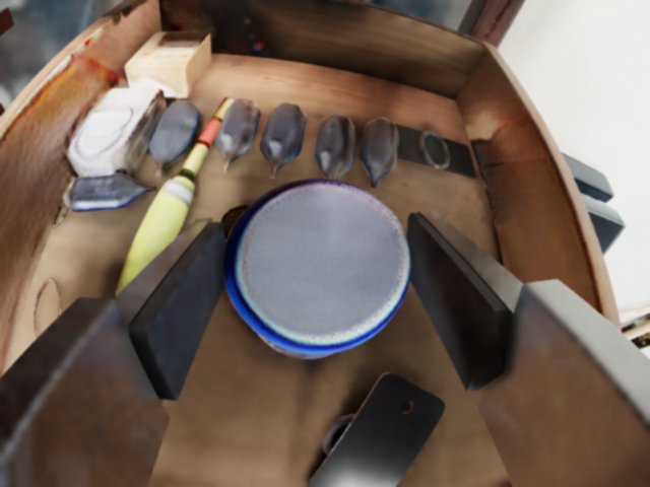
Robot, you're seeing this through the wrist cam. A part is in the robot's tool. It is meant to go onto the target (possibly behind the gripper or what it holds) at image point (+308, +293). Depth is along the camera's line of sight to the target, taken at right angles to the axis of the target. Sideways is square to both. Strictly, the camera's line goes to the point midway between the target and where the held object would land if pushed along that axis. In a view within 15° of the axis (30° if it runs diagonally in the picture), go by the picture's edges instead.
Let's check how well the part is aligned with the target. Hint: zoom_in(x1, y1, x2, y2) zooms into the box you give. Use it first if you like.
zoom_in(160, 180, 430, 450)
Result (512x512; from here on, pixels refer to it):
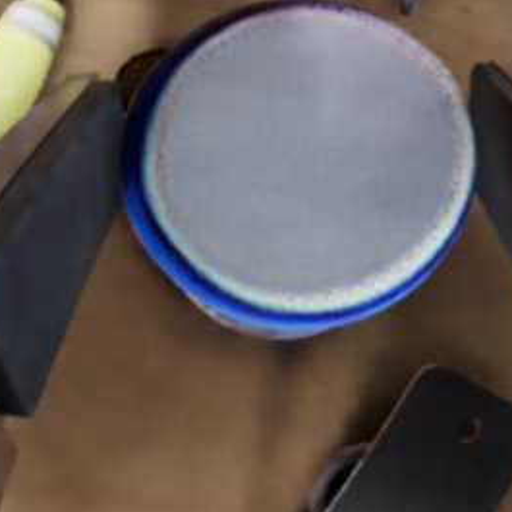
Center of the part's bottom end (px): [297, 157]
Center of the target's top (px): [282, 215]
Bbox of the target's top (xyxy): [160, 109, 399, 336]
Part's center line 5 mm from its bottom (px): [297, 141]
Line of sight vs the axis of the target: 21°
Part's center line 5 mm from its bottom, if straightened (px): [304, 141]
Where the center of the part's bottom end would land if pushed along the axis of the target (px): [269, 229]

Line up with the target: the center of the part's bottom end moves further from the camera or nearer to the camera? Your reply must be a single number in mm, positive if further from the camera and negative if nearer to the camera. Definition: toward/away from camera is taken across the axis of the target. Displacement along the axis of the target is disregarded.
3

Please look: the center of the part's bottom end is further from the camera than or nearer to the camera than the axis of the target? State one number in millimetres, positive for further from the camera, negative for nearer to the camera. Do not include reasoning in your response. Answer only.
-3
